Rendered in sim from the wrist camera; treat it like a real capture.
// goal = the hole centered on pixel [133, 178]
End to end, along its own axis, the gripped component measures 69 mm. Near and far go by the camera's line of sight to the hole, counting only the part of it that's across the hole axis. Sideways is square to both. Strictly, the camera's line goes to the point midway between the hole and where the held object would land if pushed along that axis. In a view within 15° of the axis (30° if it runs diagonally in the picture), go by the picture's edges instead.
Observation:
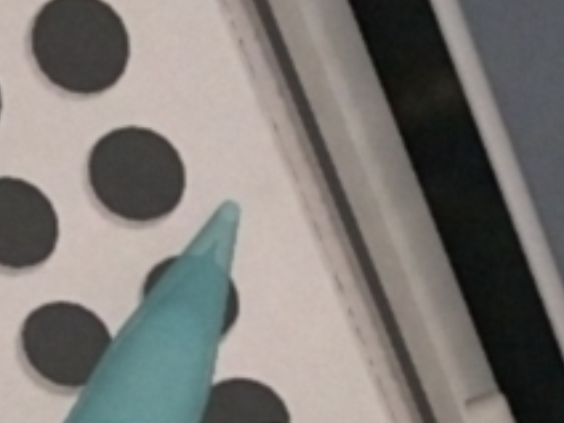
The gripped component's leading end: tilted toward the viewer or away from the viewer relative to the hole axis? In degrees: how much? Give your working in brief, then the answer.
If it were straight, the gripped component would be seen about 16° from end-on
It's seen about 18° from end-on
Its tail end leans 18 - 16 = 2° away from the viewer, so its leading end points toward the viewer
Final answer: 2° toward
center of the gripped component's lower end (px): [230, 210]
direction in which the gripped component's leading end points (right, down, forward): [0.17, -0.36, 0.92]
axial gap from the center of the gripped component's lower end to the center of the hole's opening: 2.2 mm
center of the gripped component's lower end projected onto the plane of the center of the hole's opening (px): [233, 202]
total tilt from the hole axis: 1°
